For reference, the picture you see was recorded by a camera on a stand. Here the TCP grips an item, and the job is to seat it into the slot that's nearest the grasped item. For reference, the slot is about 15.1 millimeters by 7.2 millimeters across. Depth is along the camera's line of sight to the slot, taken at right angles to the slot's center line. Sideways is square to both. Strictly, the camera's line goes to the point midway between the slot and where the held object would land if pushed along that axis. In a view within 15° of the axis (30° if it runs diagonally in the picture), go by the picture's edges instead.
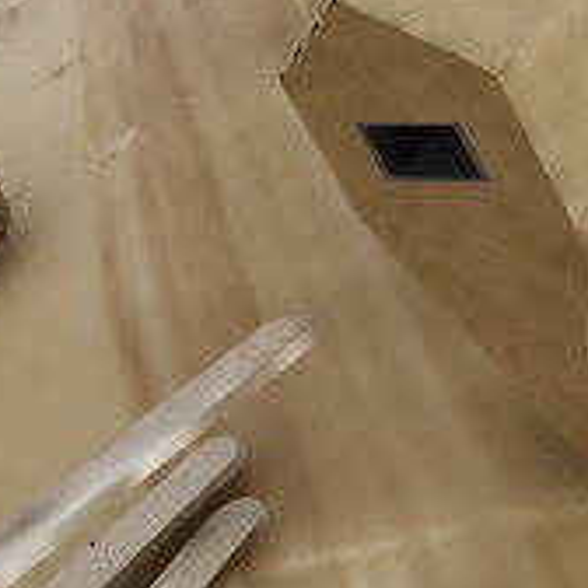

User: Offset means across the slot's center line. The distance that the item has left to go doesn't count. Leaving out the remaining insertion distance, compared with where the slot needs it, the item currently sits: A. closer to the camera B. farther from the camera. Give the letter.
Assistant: B
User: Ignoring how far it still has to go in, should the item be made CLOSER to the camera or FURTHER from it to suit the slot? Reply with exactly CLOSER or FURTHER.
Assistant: CLOSER
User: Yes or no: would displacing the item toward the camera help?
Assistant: Yes
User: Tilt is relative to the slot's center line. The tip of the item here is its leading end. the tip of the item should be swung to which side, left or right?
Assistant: left
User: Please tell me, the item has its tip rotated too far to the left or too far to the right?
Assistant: Too far to the right.
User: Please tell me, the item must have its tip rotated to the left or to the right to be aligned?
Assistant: To the left.
